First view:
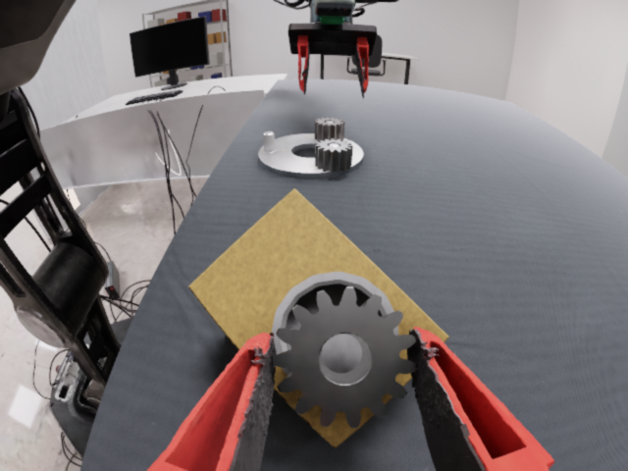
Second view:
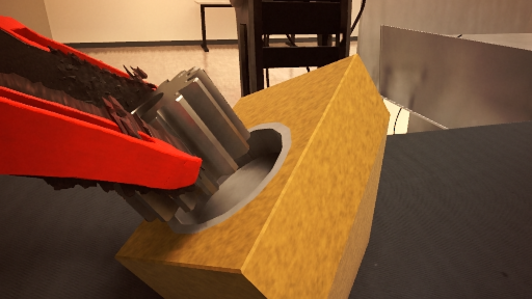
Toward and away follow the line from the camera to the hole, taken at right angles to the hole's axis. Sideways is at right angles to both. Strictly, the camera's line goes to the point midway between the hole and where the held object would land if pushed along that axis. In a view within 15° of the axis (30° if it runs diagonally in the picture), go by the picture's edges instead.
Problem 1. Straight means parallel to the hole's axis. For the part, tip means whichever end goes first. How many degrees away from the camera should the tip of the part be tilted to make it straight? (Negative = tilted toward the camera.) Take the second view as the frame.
-2°
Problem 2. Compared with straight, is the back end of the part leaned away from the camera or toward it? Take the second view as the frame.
Toward the camera
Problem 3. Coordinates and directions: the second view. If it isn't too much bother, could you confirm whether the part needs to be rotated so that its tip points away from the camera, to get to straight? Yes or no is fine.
No
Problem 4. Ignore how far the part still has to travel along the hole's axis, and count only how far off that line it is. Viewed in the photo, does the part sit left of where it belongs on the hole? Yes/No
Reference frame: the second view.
Yes
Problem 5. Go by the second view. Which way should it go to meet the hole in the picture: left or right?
Right
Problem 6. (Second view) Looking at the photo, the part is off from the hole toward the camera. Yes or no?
Yes
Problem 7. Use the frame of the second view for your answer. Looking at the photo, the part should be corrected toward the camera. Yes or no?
No
